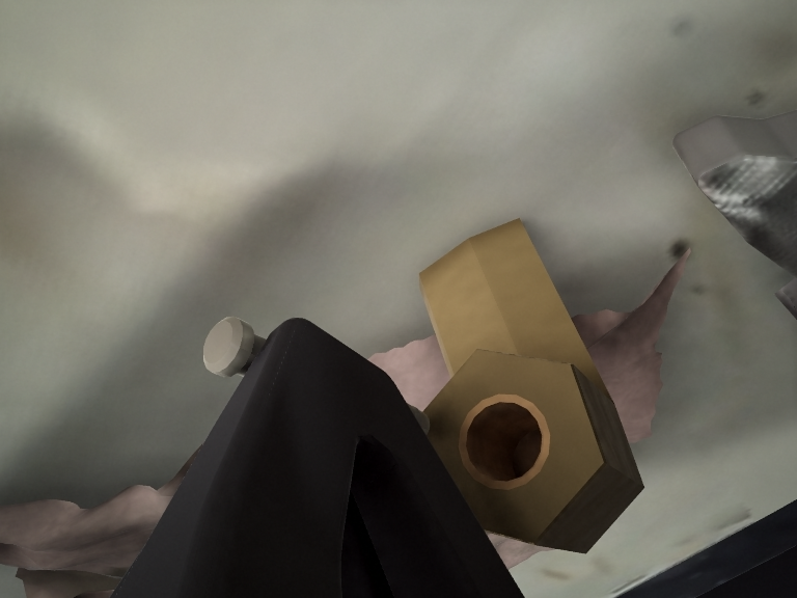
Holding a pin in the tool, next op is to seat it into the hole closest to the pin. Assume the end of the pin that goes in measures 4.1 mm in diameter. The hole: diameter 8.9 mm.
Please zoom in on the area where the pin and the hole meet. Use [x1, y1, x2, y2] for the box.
[350, 278, 670, 598]
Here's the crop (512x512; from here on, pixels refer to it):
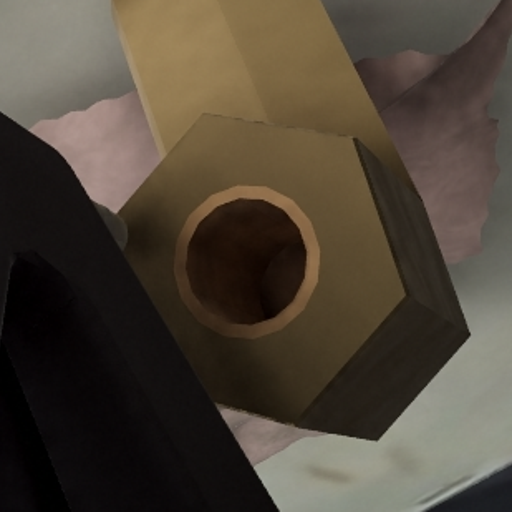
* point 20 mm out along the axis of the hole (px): x=137, y=207
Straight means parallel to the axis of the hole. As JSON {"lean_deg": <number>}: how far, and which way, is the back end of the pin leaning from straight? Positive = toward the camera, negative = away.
{"lean_deg": -17}
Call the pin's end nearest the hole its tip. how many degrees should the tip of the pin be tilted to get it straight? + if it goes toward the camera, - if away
-17°
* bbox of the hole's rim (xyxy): [186, 198, 306, 324]
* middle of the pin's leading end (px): x=108, y=239
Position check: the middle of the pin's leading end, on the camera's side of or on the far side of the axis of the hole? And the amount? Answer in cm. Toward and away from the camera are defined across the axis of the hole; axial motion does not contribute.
0.91 cm to the far side
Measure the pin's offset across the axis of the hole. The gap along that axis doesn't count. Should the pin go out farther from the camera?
No
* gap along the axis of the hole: 0.29 cm
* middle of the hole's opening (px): x=245, y=260
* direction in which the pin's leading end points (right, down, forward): [0.64, 0.37, 0.67]
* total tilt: 17 degrees
